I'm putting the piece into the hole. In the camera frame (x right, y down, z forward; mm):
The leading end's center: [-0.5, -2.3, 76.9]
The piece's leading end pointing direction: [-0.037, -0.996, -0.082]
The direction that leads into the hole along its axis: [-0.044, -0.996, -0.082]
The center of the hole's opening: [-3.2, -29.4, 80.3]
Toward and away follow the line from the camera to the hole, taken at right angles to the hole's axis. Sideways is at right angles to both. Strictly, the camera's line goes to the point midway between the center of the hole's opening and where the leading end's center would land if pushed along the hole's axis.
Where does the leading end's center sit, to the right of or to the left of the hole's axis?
Right
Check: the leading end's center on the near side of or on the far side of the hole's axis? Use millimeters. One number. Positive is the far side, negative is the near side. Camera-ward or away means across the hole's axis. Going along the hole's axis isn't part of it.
-5.6
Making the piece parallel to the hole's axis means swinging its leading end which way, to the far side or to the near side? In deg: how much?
0°
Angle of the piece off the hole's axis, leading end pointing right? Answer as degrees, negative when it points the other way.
0
